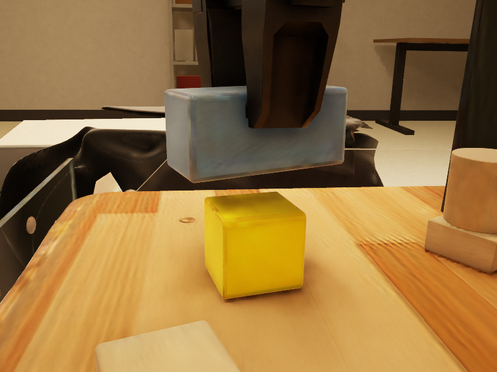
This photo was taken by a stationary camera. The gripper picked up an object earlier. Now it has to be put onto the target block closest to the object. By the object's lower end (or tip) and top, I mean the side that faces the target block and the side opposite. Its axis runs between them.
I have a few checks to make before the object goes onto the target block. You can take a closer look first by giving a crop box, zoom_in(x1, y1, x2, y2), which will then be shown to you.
zoom_in(140, 0, 420, 280)
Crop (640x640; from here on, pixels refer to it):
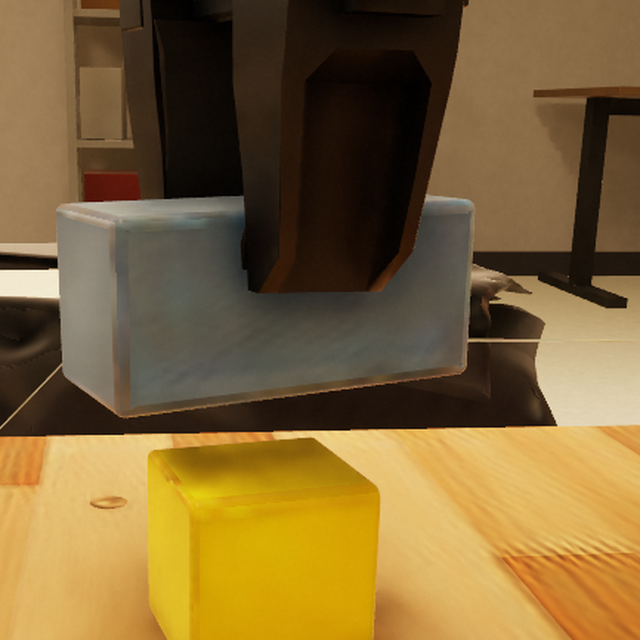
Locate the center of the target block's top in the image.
(258, 465)
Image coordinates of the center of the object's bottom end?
(265, 377)
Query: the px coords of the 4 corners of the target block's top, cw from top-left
(144, 446), (315, 433), (385, 486), (188, 505)
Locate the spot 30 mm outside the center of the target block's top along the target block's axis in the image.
(262, 278)
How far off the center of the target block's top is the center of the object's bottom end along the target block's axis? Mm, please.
12.6 mm
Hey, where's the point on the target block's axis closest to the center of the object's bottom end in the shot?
(260, 389)
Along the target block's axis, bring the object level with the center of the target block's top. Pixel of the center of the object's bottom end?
(263, 449)
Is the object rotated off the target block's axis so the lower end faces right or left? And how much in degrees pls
1.4 deg right
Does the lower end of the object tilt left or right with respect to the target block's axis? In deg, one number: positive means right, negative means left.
1.4
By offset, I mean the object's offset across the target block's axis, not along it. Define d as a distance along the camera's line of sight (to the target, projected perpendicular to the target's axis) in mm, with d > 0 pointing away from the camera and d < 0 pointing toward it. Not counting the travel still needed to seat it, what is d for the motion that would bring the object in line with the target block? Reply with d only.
-8.5
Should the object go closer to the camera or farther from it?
Closer
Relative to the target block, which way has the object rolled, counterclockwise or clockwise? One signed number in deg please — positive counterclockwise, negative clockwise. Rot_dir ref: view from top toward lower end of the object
8.0
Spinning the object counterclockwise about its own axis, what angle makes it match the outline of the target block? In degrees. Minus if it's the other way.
-8.0
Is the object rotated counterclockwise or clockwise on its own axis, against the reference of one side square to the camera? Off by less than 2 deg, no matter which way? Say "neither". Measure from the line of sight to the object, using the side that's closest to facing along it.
Counterclockwise
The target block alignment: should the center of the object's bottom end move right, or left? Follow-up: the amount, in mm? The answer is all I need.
0.8 mm left
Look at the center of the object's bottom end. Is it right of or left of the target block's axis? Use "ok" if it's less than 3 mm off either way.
ok
